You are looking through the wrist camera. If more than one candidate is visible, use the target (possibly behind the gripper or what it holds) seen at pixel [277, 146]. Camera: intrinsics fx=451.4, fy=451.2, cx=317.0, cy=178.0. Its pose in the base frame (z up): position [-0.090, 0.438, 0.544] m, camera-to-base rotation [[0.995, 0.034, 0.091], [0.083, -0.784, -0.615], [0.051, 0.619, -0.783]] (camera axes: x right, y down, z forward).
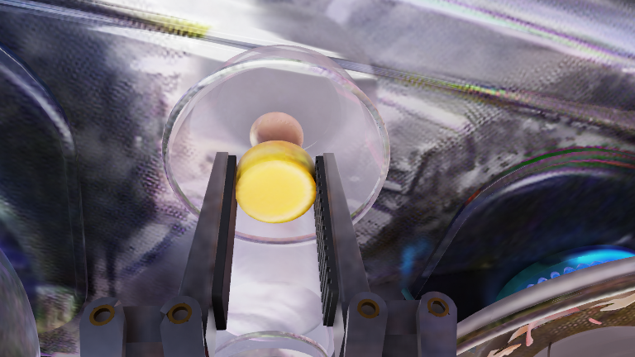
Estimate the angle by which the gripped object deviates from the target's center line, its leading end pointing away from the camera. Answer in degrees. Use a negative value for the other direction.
3
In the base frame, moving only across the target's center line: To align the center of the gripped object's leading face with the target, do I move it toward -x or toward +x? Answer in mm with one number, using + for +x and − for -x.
0.0
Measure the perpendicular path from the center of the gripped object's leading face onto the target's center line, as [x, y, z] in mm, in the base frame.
[0.0, -0.3, 0.0]
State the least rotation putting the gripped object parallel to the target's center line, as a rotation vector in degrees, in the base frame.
[3, 0, 0]
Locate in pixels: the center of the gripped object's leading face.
(276, 172)
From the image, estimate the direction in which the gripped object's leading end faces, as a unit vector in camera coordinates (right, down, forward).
[-0.06, -0.58, 0.81]
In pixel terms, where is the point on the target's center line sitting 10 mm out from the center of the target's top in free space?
(276, 159)
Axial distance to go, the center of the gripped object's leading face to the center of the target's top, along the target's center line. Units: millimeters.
19.4 mm
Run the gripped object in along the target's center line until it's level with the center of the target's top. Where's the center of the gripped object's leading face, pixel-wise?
(277, 145)
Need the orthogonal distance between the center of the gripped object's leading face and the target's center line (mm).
0.3
